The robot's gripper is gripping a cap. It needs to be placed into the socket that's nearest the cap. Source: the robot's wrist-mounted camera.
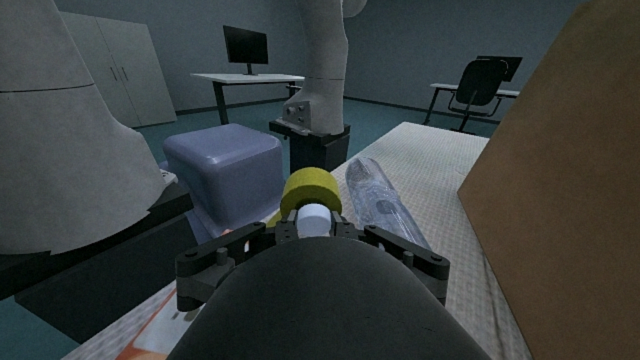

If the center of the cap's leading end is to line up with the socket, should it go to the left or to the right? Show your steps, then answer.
Leading end at [314, 214], socket at [311, 210]
Gap along the axis ≈ 7.4 mm
Pushed straight in, it lands at [314, 209]
Its miss has a component of 3.0 px to the right
Scale that way ≈ 1.0 px/mm
Offset = 3.0 / 1.0 = 3.0 mm
=> left
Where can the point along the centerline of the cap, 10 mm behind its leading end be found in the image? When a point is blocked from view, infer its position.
[314, 222]
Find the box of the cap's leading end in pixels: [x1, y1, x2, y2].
[297, 202, 330, 224]
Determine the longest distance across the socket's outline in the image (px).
33 px
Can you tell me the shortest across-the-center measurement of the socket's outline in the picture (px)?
25 px
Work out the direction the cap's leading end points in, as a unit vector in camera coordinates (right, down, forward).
[-0.02, -0.63, 0.78]
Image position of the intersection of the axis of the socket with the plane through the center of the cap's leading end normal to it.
[310, 215]
